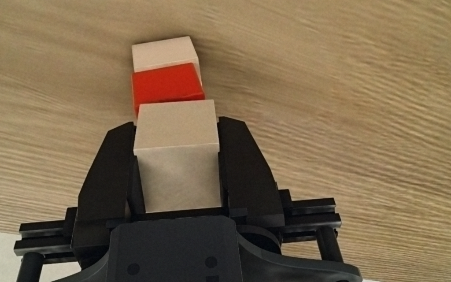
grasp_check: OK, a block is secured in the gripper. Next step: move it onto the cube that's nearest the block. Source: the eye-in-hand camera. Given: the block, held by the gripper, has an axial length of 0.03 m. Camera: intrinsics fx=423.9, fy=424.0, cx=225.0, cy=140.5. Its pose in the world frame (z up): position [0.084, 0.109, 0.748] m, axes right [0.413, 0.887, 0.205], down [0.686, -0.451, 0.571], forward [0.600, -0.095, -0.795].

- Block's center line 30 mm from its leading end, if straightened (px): (190, 178)
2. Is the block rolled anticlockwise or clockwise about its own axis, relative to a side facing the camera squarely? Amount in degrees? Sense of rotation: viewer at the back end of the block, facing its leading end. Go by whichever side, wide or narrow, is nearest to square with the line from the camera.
Anticlockwise, 5°
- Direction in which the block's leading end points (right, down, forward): [-0.09, -0.58, 0.81]
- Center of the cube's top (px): (174, 127)
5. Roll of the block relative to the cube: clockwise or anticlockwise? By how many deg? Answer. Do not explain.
Clockwise, 4°
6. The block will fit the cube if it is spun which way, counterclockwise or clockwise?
counterclockwise
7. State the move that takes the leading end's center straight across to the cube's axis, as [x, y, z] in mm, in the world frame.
[0.8, -2.3, 0.0]
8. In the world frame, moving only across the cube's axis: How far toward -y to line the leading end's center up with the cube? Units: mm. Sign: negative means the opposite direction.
2
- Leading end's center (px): (180, 132)
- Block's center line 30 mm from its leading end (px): (180, 179)
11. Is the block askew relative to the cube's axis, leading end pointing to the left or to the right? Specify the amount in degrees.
Right, 7°
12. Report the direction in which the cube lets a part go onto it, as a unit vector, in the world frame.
[0.00, 0.00, -1.00]
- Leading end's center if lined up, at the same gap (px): (176, 135)
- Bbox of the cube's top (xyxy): [132, 92, 212, 160]
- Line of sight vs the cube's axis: 34°
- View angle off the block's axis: 35°
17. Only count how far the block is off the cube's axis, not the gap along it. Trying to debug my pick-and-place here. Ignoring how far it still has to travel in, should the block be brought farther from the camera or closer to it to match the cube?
Farther
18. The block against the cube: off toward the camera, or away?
toward the camera
